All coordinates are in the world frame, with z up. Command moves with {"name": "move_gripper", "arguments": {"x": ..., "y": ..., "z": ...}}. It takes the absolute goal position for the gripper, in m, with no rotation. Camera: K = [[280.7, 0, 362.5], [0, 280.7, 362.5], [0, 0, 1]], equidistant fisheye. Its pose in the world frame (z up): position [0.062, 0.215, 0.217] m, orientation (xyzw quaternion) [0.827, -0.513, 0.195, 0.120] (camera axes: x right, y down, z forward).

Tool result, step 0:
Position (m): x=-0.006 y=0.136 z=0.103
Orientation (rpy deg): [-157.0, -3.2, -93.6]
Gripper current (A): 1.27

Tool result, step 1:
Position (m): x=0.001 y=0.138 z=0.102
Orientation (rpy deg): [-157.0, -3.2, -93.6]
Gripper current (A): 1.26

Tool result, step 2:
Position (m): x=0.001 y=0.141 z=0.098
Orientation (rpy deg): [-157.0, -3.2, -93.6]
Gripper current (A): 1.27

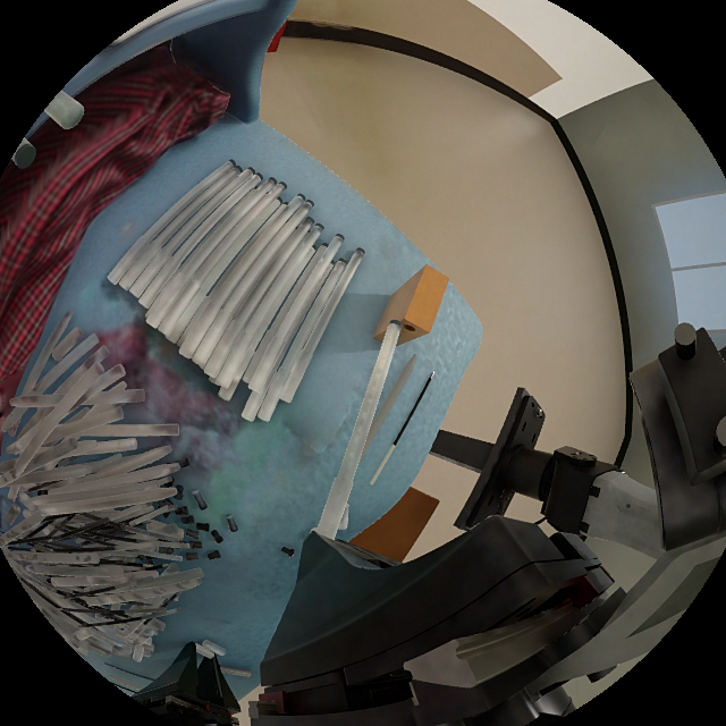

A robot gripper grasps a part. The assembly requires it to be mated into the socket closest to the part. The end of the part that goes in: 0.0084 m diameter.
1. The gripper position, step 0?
x=-0.006 y=0.136 z=0.103
